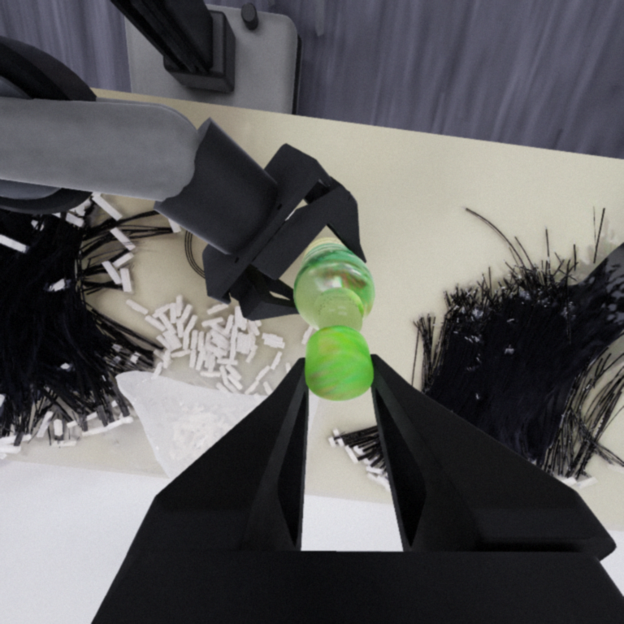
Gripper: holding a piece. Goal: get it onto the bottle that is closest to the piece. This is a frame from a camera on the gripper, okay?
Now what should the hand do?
Tilt the piece's back end 10° nearer to the camera, pivoting on its leading end. Move the piece 3.9 mm to the right and 5.9 mm nearer to the camera. Then slide it straight on.
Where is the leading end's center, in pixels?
(336, 350)
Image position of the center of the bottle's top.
(340, 323)
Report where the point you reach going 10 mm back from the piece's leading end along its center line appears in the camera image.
(337, 364)
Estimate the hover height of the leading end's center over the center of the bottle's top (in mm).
18.9
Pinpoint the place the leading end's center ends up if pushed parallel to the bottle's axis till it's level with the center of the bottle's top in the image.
(334, 333)
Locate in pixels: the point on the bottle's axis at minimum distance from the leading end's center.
(343, 338)
